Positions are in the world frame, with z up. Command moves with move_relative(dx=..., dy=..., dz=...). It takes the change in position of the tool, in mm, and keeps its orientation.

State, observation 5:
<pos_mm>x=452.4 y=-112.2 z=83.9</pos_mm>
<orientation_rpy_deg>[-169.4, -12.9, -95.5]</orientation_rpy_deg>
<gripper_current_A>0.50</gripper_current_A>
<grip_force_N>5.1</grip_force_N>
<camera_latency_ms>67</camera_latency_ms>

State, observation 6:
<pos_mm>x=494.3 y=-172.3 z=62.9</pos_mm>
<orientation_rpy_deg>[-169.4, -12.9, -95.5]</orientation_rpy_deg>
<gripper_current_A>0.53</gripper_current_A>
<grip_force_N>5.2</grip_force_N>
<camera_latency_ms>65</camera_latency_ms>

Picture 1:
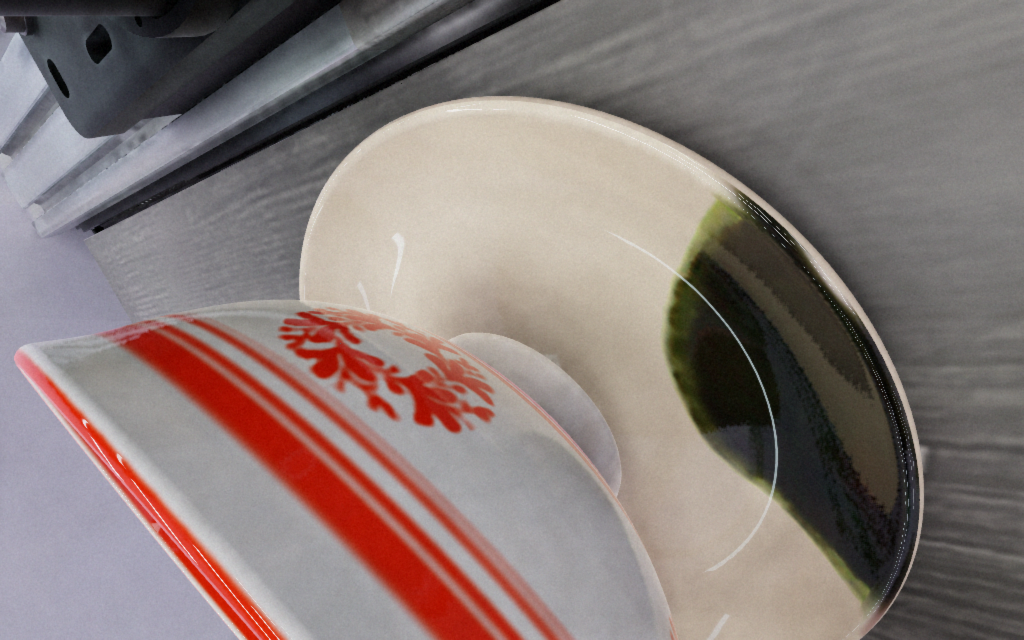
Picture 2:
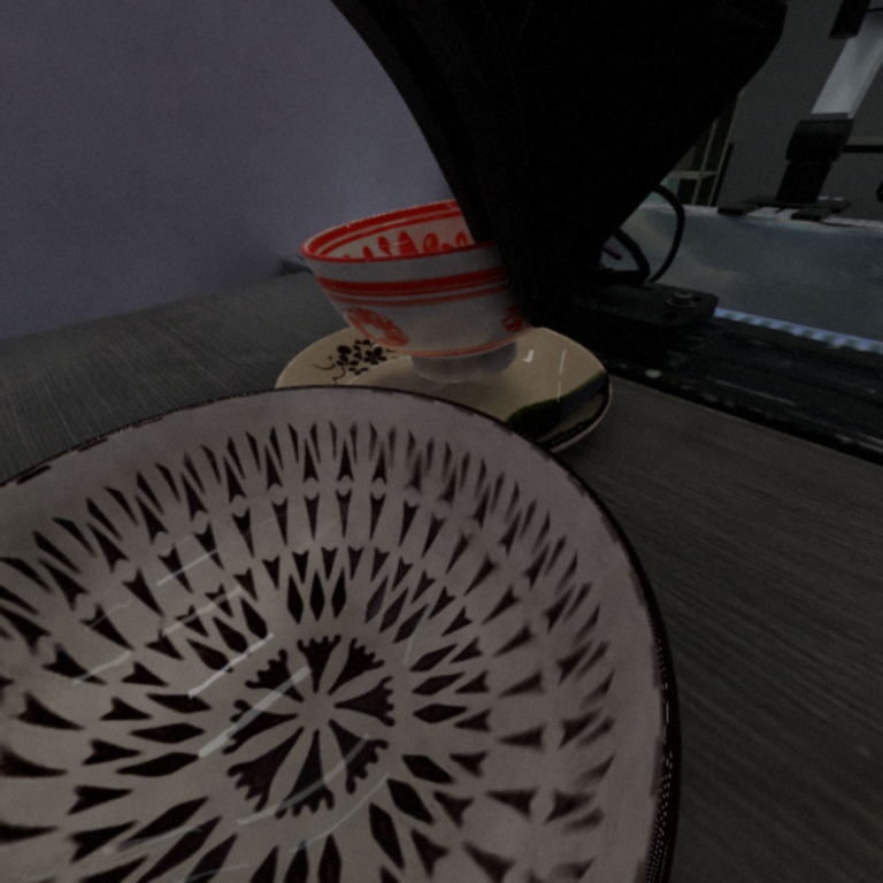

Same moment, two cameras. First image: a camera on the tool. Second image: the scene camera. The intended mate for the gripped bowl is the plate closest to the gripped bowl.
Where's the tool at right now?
x=494.3 y=-172.3 z=62.9
